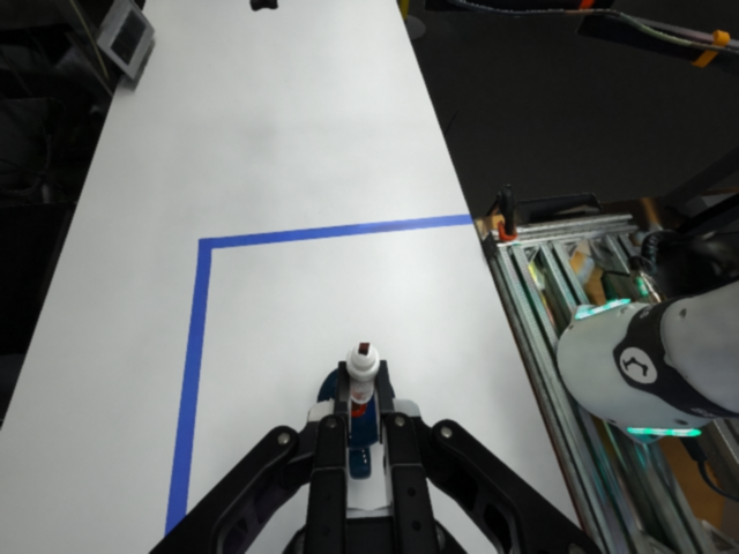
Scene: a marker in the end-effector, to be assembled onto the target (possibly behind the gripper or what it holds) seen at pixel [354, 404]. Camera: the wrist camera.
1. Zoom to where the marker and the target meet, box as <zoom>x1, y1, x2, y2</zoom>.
<zoom>300, 320, 420, 440</zoom>
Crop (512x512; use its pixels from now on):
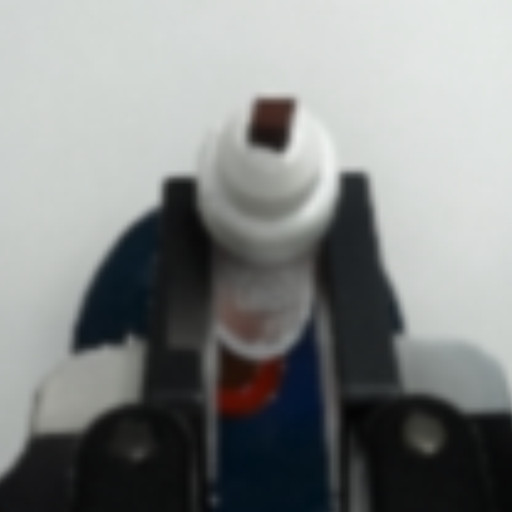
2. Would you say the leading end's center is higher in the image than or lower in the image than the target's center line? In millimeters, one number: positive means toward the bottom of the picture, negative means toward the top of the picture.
-9
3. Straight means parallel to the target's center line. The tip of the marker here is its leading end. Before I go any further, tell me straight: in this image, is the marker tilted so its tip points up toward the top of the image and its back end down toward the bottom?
No
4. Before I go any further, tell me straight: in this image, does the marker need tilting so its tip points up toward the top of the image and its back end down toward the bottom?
Yes
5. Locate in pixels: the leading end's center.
(260, 306)
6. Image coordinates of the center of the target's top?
(233, 361)
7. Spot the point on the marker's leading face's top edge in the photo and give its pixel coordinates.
(260, 255)
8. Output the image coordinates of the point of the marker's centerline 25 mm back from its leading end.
(262, 279)
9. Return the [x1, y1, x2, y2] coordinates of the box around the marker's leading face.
[212, 255, 308, 358]
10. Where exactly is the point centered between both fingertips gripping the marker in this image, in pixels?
(265, 235)
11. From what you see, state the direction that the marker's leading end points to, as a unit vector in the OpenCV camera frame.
[-0.04, 0.52, 0.85]
